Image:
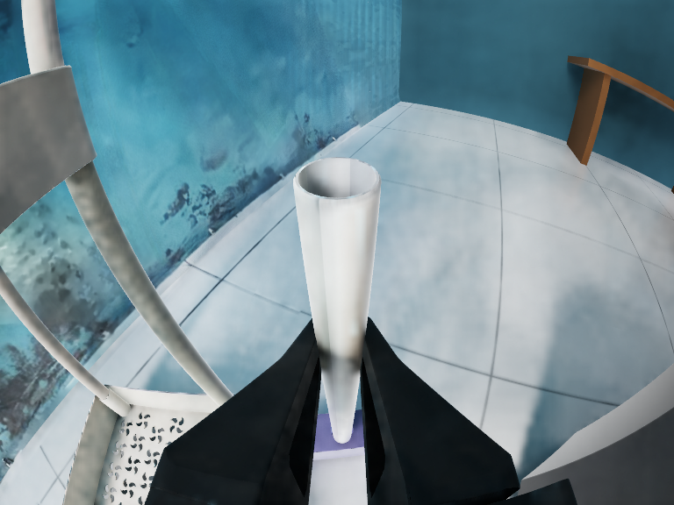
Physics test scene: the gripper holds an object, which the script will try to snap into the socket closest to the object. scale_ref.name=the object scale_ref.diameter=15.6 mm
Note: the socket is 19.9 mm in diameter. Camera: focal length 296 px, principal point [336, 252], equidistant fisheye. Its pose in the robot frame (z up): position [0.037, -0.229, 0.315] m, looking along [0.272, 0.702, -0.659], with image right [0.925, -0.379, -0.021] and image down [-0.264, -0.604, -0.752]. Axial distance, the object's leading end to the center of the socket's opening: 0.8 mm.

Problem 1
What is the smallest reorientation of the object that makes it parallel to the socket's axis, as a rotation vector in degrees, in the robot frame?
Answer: [-4, 1, 0]
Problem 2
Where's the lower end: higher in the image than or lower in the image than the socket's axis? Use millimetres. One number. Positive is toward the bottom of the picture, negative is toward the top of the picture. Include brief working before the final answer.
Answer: Lower end at [342, 435], socket at [341, 429]
Gap along the axis ≈ 0.8 mm
Pushed straight in, it lands at [342, 435]
Its miss has a component of 5.6 px toward the bottom of the picture
Scale that way ≈ 1.03 px/mm
Offset = 5.6 / 1.03 = 5.4 mm
Final answer: 5.4
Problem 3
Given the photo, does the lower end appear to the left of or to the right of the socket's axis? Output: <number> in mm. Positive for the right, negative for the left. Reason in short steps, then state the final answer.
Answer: Lower end at [342, 435], socket at [341, 429]
Gap along the axis ≈ 0.8 mm
Pushed straight in, it lands at [342, 435]
Its miss has a component of 0.2 px to the right
Scale that way ≈ 1.13 px/mm
Offset = 0.2 / 1.13 = 0.2 mm
Final answer: 0.2
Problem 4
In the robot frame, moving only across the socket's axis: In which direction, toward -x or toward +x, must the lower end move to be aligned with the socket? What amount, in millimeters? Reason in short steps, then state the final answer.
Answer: Move to the right ≈ -0.2 mm, along [0.93, -0.38, 0.00]
Move toward the bottom of the picture ≈ -5.4 mm, along [-0.38, -0.93, 0.00]
x: -0.2 × 0.93 + -5.4 × -0.38 = 1.9 mm
Final answer: +x, 1.9 mm
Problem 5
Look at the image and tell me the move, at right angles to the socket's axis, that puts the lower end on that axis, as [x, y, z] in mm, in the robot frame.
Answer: [1.9, 5.1, 0.0]
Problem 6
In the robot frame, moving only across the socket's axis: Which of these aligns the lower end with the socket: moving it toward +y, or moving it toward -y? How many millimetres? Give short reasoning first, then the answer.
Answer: Move to the right ≈ -0.2 mm, along [0.93, -0.38, 0.00]
Move toward the bottom of the picture ≈ -5.4 mm, along [-0.38, -0.93, 0.00]
y: -0.2 × -0.38 + -5.4 × -0.93 = 5.1 mm
Final answer: +y, 5.1 mm
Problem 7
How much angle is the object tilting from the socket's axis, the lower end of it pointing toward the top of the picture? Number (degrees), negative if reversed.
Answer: 4
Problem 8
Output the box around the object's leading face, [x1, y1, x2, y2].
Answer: [333, 426, 351, 443]
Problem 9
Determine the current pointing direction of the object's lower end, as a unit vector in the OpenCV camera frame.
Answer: [0.02, 0.70, 0.71]
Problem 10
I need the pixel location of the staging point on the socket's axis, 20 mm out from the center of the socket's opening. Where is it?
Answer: [341, 423]
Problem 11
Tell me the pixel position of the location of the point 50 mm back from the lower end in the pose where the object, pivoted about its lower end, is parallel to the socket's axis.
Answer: [341, 419]
